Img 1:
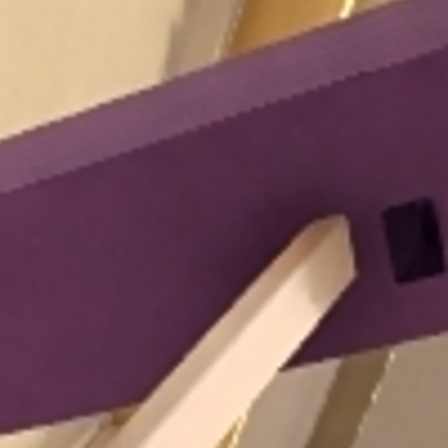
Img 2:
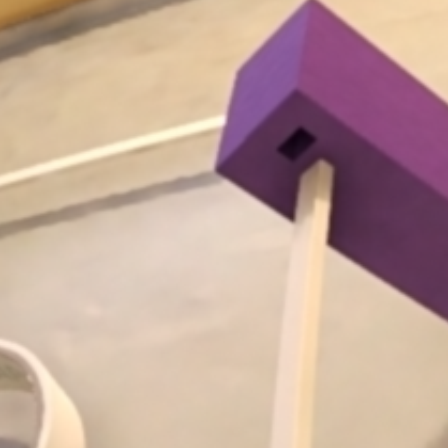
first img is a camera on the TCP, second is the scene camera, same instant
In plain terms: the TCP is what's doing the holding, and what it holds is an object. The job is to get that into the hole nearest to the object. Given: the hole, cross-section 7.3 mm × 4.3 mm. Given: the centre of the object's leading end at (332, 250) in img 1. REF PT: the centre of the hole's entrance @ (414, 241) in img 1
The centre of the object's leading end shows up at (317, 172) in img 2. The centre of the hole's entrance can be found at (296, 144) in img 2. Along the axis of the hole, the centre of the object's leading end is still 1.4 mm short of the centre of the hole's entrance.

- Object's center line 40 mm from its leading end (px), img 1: (204, 407)
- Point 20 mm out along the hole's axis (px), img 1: (359, 318)
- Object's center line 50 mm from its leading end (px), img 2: (298, 384)
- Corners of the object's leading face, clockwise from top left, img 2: (300, 176), (321, 158), (334, 168), (313, 186)
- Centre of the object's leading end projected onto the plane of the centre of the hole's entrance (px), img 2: (317, 167)
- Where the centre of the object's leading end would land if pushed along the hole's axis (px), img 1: (335, 245)
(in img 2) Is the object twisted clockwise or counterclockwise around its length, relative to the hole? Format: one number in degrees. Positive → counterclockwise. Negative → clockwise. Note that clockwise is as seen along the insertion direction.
-1
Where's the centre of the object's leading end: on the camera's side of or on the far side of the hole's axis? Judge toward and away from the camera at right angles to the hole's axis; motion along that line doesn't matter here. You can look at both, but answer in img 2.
Far side
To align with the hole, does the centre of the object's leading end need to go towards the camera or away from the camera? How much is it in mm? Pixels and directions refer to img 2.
Towards, 4.9 mm
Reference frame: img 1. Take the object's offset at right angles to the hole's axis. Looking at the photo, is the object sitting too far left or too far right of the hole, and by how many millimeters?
Too far left, 6.2 mm
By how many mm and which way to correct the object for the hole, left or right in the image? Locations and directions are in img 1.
6.2 mm right
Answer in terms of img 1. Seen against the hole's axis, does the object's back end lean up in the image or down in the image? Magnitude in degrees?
Up, 1°
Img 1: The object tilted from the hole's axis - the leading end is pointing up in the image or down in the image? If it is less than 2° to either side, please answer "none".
none
